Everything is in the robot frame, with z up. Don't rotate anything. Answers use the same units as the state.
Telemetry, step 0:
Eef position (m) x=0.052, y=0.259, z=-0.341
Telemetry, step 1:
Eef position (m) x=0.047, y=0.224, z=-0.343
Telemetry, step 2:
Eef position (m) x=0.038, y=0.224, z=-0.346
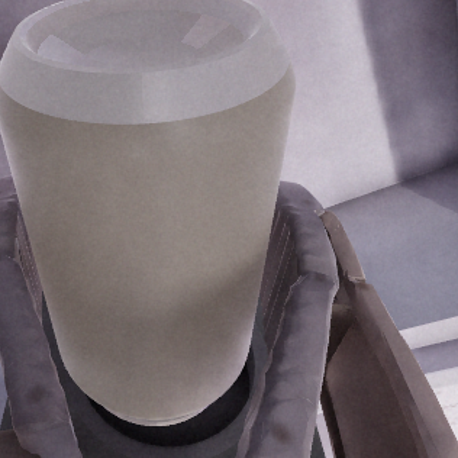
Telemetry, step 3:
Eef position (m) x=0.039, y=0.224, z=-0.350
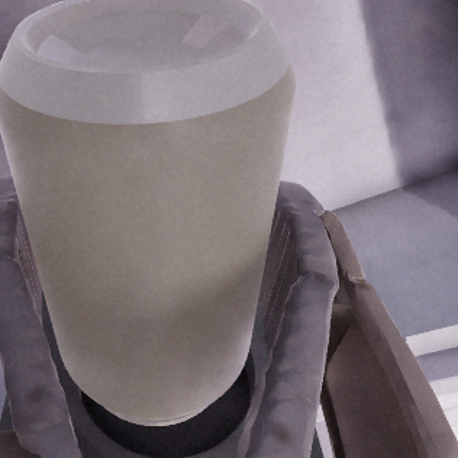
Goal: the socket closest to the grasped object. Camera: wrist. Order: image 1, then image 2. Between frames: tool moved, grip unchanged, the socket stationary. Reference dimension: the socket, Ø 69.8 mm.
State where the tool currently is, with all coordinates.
x=0.039, y=0.224, z=-0.350

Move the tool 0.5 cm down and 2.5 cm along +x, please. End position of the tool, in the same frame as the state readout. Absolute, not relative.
x=0.064, y=0.224, z=-0.355
